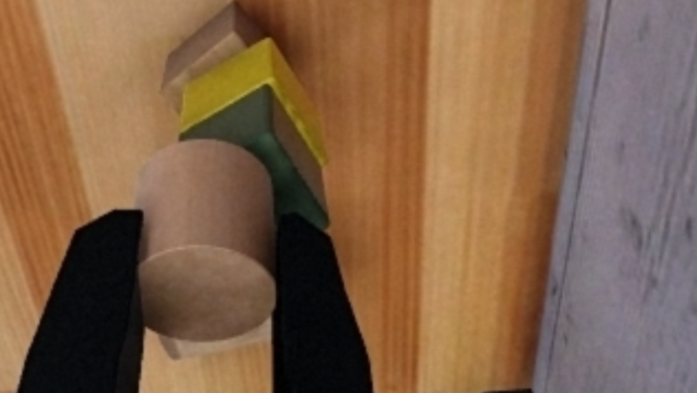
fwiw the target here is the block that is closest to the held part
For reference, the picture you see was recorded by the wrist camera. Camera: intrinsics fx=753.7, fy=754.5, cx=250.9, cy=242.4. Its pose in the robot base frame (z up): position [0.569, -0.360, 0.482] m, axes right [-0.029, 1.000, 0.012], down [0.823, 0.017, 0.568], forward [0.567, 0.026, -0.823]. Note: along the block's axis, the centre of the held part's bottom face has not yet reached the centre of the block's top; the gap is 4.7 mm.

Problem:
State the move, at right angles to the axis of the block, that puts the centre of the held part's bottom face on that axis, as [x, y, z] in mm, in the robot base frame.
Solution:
[7.5, 10.2, 0.0]
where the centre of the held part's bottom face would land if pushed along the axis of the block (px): [205, 179]
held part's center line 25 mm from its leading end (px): [201, 283]
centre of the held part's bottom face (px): [204, 190]
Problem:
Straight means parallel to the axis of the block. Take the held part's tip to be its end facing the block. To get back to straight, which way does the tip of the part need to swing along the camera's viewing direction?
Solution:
Away from the camera
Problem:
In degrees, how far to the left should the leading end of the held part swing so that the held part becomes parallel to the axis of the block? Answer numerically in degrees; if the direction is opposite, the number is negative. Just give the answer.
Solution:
-1
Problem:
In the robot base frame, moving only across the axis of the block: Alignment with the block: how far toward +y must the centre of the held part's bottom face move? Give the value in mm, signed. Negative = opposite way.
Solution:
10.2
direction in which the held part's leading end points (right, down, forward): [-0.02, -0.74, 0.67]
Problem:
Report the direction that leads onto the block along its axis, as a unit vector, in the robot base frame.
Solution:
[0.00, 0.00, -1.00]
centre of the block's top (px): [251, 210]
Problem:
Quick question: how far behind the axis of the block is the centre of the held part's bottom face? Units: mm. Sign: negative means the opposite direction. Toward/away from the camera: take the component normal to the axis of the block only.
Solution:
-7.4
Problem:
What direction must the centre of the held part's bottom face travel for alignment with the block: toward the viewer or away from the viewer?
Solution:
away
